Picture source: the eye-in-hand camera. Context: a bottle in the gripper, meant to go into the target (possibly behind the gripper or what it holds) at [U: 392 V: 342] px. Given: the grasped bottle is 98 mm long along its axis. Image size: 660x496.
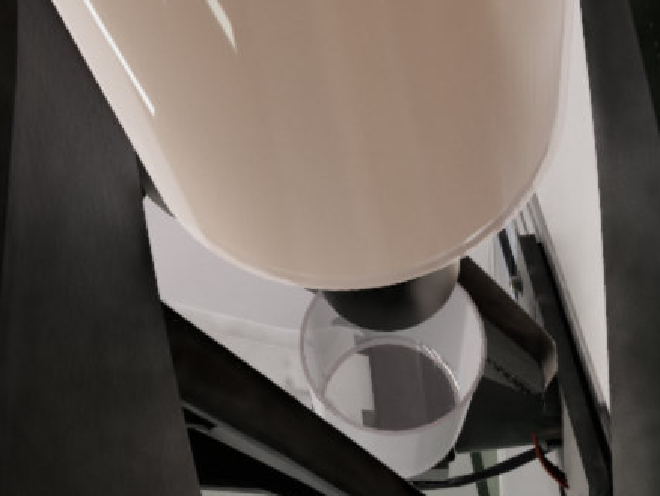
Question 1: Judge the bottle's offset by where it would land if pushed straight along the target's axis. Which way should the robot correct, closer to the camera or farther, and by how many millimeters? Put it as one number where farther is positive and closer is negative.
-4.6 mm
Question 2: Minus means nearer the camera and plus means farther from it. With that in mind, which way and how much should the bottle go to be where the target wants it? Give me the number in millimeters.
-4.6 mm
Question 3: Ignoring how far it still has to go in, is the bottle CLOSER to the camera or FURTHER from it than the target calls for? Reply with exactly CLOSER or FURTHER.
FURTHER
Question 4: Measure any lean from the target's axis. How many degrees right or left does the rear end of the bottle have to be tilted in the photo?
5.8° right.
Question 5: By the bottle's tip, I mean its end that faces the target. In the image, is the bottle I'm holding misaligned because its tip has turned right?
Yes
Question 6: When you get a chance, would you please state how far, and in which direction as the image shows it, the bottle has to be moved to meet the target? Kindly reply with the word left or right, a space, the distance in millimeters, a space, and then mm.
right 0.8 mm
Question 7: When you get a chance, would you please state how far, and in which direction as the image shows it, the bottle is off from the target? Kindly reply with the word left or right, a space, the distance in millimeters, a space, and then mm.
left 0.8 mm
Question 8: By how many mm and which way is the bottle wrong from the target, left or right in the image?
0.8 mm left
